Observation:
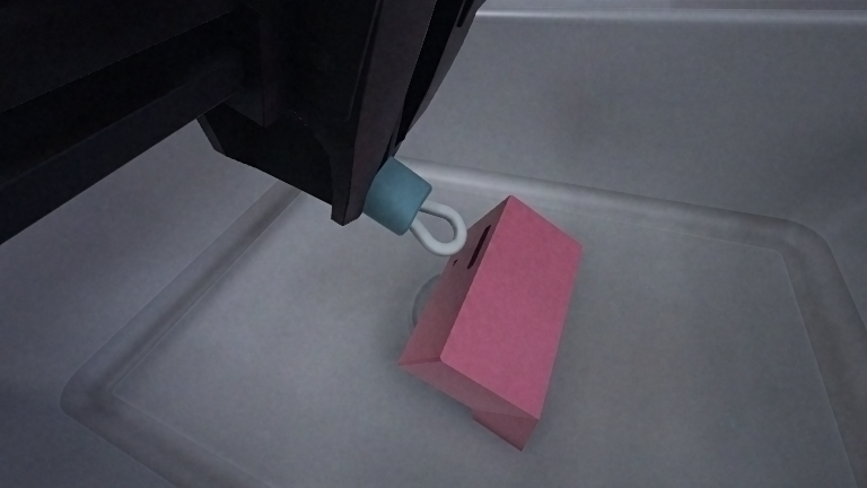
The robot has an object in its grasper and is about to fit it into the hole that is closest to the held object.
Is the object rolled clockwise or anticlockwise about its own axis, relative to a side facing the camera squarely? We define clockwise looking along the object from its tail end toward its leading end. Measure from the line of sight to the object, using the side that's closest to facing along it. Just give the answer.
anticlockwise
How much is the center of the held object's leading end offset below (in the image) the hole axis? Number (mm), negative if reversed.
1.7
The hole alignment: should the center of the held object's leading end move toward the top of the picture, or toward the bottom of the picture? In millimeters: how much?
1.7 mm up
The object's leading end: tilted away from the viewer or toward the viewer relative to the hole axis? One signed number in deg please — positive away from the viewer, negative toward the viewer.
1
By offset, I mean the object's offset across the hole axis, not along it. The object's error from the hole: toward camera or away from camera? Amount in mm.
Toward camera, 3.6 mm.
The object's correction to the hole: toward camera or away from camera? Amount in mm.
Away from camera, 3.6 mm.
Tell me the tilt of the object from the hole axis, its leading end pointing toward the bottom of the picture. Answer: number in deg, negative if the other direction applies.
0
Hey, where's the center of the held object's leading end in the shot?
[463, 244]
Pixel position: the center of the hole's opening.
[479, 246]
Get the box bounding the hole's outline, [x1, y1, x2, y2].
[467, 224, 490, 269]
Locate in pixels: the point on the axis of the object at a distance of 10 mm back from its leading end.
[427, 220]
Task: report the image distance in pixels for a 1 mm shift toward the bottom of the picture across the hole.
4.2
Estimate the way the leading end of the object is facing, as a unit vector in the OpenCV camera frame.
[0.82, 0.55, 0.17]
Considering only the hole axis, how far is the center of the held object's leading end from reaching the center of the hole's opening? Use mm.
4.2 mm
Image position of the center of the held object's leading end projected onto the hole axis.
[465, 236]
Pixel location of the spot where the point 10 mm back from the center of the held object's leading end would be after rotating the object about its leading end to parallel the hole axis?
[427, 220]
